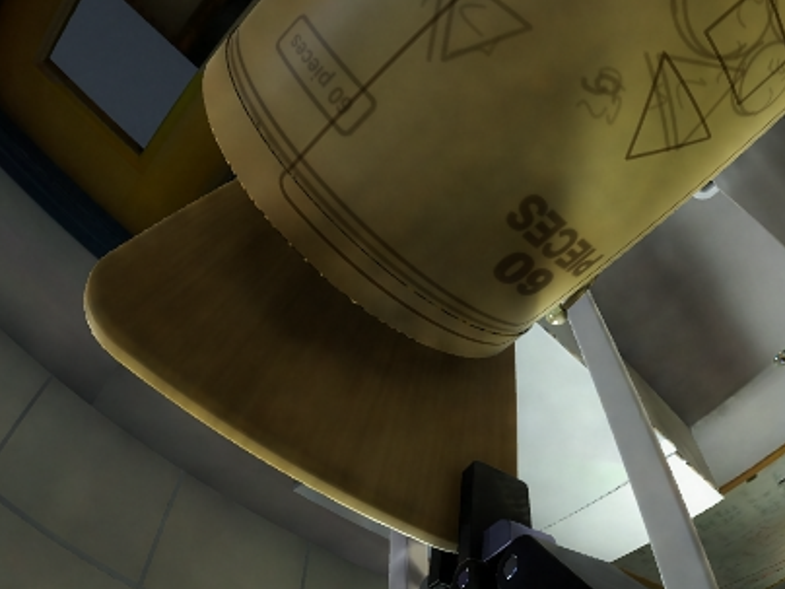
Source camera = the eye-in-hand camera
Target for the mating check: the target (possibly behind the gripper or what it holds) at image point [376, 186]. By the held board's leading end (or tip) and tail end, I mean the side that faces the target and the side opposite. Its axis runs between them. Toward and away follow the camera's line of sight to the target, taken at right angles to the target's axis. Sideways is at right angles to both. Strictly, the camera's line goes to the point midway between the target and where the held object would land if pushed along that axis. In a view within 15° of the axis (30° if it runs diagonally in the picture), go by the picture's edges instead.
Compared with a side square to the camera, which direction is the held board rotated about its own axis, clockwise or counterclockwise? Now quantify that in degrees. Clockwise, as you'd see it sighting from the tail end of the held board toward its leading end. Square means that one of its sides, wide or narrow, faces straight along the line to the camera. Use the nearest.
Clockwise, 2 degrees
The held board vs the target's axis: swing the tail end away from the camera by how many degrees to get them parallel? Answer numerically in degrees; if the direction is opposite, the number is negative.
-1
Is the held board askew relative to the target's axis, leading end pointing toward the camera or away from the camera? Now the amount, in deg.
Toward, 1 degree
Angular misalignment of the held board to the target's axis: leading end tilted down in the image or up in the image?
Up
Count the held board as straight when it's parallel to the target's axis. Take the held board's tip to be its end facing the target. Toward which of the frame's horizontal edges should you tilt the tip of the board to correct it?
Toward the bottom edge
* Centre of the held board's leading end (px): (379, 261)
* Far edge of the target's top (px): (417, 158)
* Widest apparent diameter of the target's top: 410 px
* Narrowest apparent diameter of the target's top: 154 px
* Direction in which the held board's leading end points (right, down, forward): [0.54, -0.76, -0.37]
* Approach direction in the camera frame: [0.72, -0.62, -0.32]
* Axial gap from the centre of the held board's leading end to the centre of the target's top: 21 mm
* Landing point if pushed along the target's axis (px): (412, 231)
